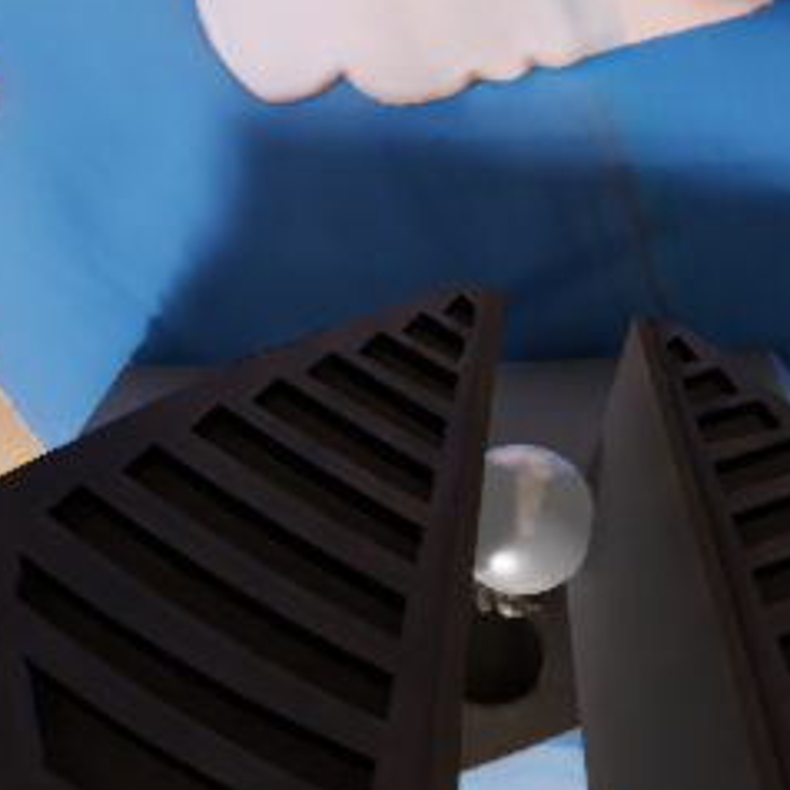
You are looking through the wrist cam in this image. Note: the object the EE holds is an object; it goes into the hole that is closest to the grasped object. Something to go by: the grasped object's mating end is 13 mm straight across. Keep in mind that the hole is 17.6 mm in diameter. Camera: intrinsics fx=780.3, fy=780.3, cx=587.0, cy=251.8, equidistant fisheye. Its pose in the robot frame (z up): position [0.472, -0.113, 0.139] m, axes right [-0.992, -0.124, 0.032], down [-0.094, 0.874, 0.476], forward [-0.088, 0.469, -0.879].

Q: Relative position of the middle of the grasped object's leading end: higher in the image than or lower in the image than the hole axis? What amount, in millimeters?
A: 0.3 mm lower
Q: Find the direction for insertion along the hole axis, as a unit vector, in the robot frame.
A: [0.03, 0.92, -0.39]
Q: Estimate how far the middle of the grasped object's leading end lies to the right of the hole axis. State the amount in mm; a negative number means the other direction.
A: 0.4
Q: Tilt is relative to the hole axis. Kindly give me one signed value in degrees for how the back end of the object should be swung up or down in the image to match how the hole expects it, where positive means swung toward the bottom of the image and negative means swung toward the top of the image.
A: +20°
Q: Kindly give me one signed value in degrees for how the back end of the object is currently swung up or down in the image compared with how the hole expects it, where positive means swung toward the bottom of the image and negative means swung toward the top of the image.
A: -20°
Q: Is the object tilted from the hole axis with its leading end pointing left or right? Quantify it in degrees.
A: 3° left
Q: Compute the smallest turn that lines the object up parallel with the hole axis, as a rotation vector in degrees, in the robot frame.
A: [-20, 1, 2]
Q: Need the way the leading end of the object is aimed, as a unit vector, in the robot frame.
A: [0.07, 1.00, -0.05]
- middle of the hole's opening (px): [487, 641]
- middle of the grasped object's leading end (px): [501, 607]
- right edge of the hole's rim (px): [554, 644]
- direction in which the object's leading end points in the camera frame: [-0.19, 0.84, 0.50]
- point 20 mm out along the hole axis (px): [495, 610]
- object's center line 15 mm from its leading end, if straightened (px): [511, 570]
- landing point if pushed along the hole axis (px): [490, 644]
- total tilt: 20°
